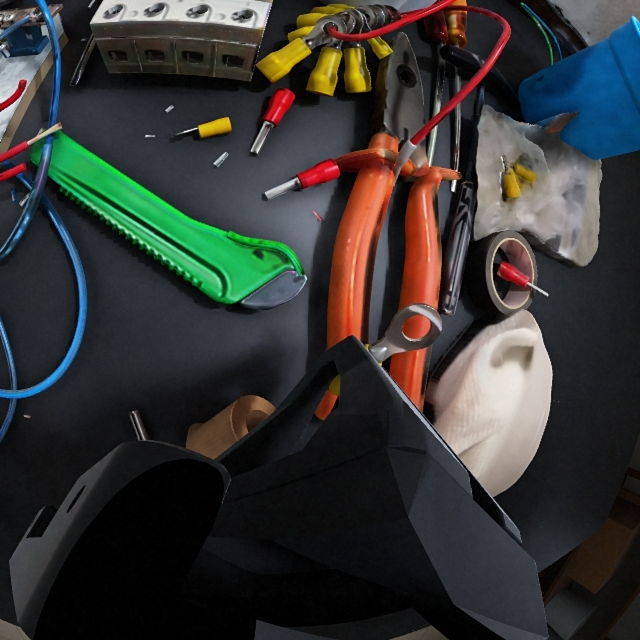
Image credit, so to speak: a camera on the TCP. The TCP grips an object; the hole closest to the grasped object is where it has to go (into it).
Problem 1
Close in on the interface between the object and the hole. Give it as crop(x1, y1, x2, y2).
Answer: crop(190, 290, 430, 530)
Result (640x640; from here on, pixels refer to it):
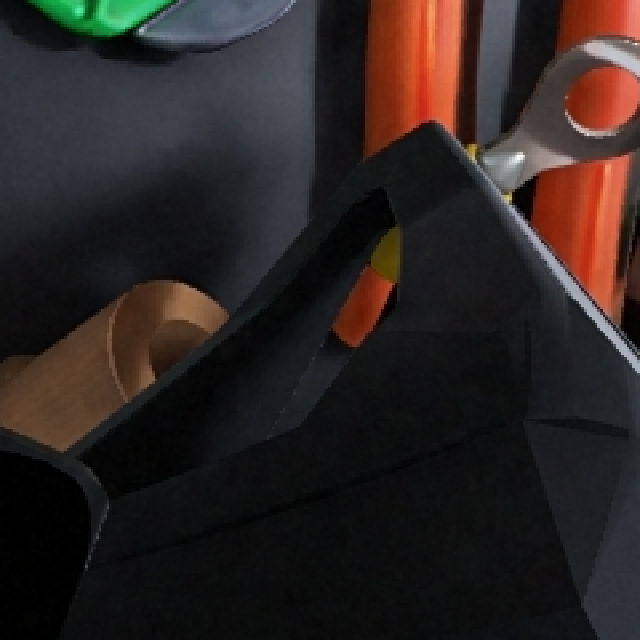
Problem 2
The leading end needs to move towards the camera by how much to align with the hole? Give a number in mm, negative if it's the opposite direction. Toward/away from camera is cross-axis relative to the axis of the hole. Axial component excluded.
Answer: 9.9
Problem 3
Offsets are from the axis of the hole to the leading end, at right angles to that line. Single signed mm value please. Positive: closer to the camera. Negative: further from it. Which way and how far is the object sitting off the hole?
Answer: -9.9
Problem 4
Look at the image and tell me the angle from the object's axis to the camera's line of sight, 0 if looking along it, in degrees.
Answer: 64
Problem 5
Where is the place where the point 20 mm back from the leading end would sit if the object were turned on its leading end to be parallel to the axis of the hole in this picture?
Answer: x=494, y=167
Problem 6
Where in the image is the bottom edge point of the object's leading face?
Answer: x=402, y=282
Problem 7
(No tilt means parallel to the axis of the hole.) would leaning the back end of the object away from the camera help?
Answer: no
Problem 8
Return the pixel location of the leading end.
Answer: x=378, y=244
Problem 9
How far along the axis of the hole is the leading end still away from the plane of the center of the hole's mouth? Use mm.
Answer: 31.7 mm
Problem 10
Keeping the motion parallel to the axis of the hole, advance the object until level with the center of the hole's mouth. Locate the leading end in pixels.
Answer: x=226, y=339
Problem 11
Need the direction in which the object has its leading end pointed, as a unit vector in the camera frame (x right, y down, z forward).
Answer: [-0.75, 0.55, 0.37]
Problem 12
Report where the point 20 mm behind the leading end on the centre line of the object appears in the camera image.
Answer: x=498, y=168
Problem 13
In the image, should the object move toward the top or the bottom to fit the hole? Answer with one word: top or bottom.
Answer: bottom
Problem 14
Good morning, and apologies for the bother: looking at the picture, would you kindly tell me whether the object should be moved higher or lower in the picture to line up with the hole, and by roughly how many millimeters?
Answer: Lower, by 0.9 mm
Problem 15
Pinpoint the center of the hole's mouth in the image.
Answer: x=192, y=367
